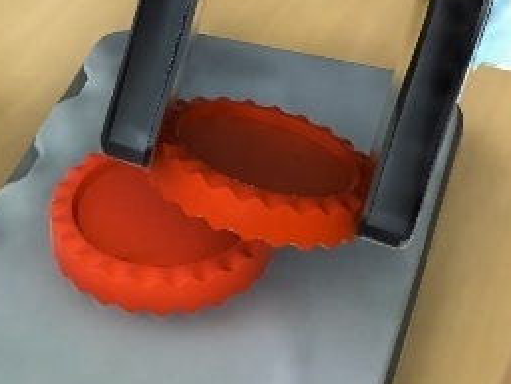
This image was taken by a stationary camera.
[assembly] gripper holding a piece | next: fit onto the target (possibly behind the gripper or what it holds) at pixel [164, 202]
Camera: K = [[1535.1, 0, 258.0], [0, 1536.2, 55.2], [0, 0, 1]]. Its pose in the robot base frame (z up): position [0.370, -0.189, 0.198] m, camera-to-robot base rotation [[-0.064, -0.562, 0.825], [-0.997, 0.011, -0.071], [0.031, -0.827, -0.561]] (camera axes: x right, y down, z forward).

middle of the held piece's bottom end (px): (255, 189)
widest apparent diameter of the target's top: 228 px
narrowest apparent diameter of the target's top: 145 px
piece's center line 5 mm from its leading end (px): (265, 157)
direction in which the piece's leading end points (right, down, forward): [-0.27, 0.90, 0.35]
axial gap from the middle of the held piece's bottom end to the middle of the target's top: 5.3 mm
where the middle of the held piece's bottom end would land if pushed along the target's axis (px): (254, 219)
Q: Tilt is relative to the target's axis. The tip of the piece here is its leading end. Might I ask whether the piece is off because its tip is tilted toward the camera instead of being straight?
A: Yes
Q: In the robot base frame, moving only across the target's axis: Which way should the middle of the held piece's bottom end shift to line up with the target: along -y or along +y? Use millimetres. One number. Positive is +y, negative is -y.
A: 12.5
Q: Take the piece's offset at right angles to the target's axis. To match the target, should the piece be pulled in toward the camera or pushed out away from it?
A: Pushed out
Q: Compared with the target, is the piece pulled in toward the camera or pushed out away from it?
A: Pulled in
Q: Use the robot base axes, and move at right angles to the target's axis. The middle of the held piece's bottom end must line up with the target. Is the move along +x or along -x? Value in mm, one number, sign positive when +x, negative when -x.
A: 3.9
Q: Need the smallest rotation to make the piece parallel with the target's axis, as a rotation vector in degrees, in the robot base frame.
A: [-15, -12, 0]
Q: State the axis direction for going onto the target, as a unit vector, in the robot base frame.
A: [0.00, 0.00, -1.00]
